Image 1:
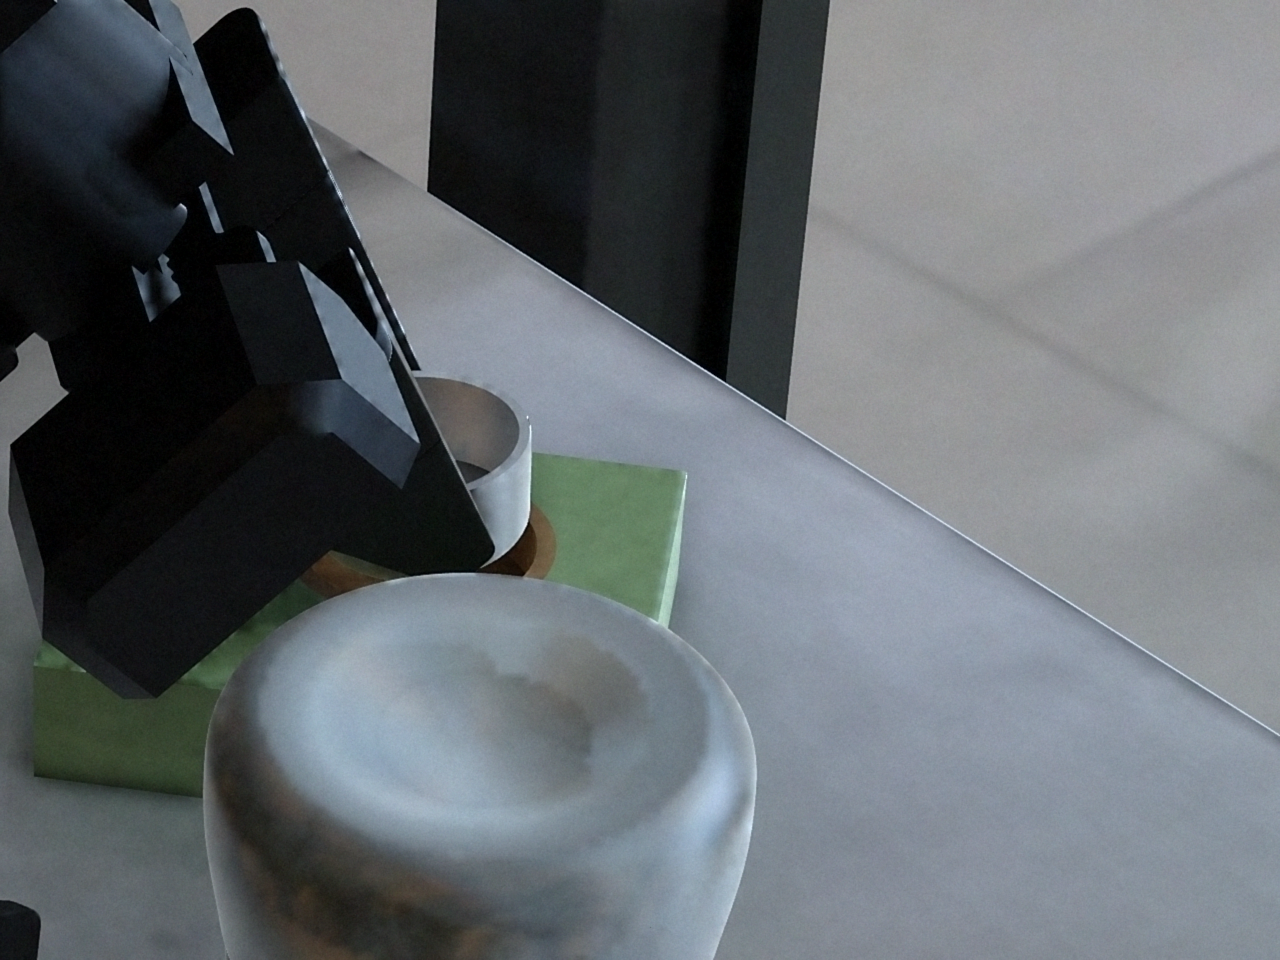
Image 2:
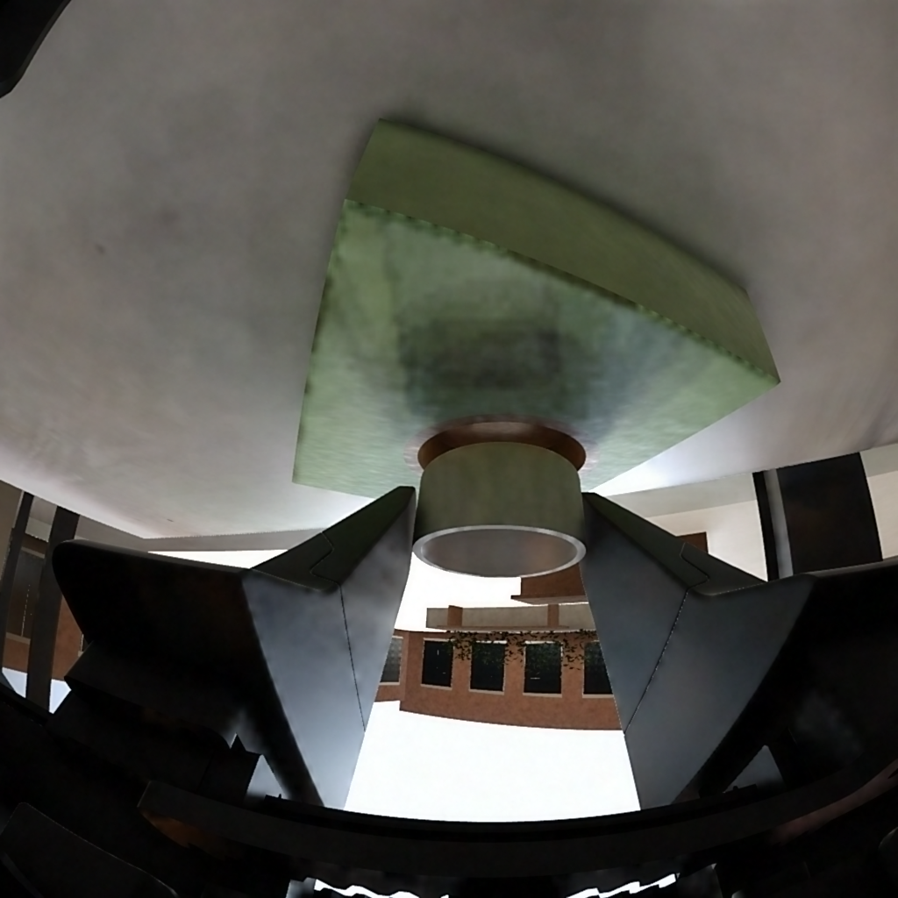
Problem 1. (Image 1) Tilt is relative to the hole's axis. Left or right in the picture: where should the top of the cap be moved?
Right

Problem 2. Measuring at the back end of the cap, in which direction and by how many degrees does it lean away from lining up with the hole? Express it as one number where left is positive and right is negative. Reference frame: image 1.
+5°

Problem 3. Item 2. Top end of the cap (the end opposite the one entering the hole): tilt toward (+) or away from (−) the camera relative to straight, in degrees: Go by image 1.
2°

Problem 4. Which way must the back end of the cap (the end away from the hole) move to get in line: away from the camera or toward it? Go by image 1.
Away from the camera
